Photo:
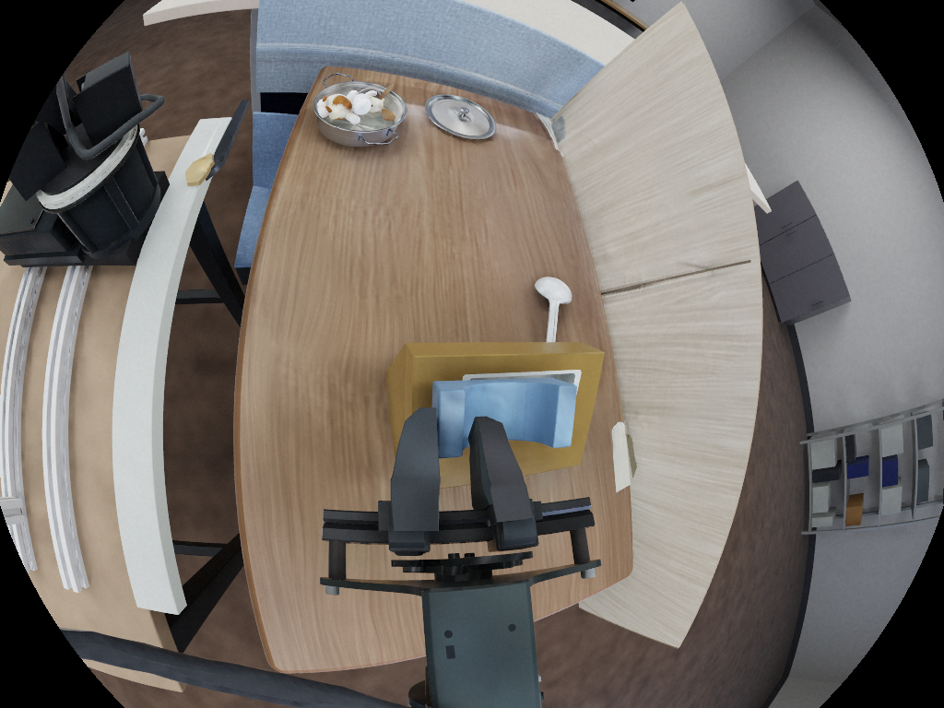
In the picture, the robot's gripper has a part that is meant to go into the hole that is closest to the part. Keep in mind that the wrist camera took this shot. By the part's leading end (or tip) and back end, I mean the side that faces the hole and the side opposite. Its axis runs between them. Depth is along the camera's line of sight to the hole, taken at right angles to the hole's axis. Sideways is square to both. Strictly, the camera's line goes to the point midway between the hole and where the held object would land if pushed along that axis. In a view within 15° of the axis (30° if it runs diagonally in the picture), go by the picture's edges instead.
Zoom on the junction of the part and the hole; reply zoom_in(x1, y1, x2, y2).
zoom_in(310, 240, 630, 560)
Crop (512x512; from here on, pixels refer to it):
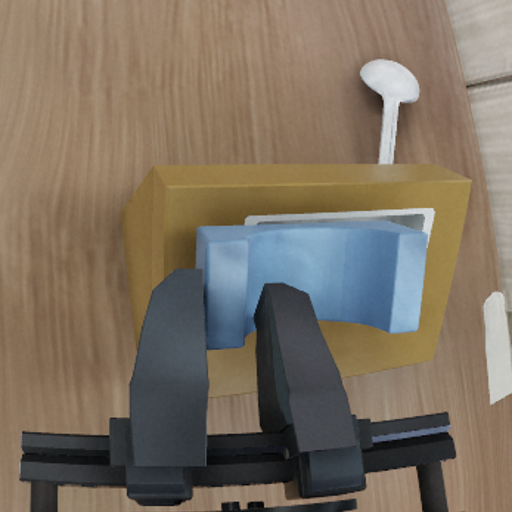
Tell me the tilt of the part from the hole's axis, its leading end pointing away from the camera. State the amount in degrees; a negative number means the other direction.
13
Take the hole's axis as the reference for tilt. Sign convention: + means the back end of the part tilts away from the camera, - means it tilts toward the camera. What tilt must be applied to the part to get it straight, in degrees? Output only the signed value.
+13
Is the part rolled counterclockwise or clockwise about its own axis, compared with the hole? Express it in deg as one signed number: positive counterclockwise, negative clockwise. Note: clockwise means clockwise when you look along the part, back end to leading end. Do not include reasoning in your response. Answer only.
1
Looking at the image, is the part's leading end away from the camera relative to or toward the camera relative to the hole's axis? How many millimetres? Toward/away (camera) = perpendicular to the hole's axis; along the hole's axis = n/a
21 mm toward
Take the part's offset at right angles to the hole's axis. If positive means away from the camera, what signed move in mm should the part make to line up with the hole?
+21 mm
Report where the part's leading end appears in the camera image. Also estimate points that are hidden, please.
(293, 268)
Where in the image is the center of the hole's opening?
(340, 263)
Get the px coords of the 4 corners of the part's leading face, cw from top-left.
(193, 225), (385, 219), (381, 304), (194, 317)
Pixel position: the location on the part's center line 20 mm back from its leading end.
(312, 285)
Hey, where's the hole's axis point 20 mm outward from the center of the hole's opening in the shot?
(367, 287)
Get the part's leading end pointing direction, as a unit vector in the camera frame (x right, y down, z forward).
[-0.21, -0.09, 0.97]
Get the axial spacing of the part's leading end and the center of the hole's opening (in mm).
12
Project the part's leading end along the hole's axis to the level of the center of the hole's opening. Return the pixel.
(279, 253)
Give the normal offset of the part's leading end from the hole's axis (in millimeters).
25
